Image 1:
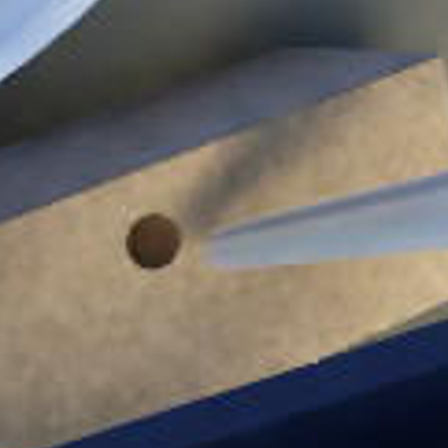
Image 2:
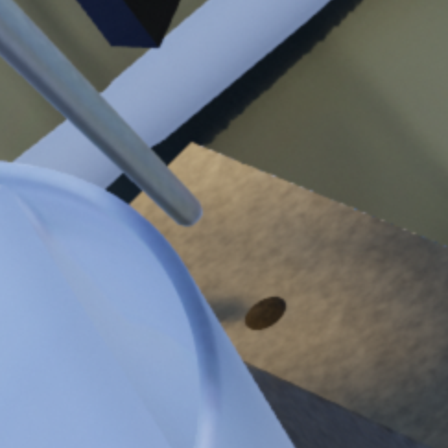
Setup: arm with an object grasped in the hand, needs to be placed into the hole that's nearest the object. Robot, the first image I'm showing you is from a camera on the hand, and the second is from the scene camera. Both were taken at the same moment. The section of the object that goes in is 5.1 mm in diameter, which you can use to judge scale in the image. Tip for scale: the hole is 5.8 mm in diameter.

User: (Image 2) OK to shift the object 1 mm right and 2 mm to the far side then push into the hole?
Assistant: Not yet. Swing the object's tail end 10° right, pivoting on its leading end. Then make that move, and push it straight in.
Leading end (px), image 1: (216, 250)
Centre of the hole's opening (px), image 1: (153, 241)
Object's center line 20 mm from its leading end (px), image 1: (311, 233)
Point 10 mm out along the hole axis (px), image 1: (195, 251)
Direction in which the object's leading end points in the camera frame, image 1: [-0.58, 0.13, 0.80]
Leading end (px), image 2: (195, 219)
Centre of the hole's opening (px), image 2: (265, 313)
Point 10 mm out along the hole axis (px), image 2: (230, 259)
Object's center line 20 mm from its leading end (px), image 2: (102, 125)
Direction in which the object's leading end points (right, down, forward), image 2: [0.59, 0.59, 0.54]
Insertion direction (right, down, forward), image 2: [0.47, 0.71, 0.53]
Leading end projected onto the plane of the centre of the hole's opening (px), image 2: (264, 327)
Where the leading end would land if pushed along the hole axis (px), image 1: (131, 231)
